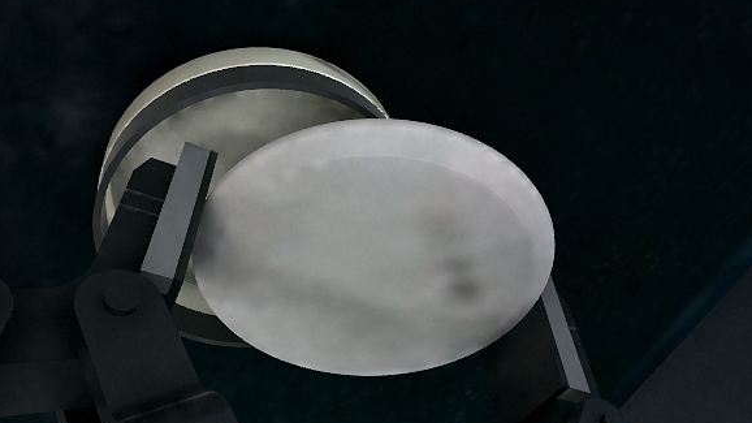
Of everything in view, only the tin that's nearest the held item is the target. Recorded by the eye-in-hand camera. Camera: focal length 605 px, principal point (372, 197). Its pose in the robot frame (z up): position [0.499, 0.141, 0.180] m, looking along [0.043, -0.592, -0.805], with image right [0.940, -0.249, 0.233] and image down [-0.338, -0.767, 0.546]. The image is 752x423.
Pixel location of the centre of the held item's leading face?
(373, 265)
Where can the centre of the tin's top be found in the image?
(268, 232)
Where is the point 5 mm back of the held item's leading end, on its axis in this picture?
(374, 283)
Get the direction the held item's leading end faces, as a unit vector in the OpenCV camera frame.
[-0.02, -0.65, 0.76]
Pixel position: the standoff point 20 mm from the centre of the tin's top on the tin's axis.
(277, 291)
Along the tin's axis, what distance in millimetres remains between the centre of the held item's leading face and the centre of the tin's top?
18.1 mm
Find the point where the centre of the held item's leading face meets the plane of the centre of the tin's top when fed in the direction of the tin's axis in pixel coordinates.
(355, 215)
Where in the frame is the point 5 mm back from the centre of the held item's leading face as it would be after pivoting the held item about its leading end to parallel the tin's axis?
(379, 281)
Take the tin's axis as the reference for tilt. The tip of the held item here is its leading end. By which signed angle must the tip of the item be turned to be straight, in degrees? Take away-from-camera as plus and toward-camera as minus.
+5°
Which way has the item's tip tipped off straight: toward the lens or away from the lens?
Toward the lens, by 5°.
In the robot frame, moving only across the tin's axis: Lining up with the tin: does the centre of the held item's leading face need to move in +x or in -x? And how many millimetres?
19.9 mm -x
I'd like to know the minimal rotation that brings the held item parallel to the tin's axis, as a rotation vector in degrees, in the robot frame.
[-3, 13, 0]
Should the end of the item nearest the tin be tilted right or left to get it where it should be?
left
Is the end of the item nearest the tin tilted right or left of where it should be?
right
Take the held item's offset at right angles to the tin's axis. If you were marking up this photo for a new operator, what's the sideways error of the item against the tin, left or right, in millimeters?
Right, 20.2 mm
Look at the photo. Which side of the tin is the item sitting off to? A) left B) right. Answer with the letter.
B
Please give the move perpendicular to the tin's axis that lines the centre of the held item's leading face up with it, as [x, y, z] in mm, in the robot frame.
[-19.9, 3.9, 0.0]
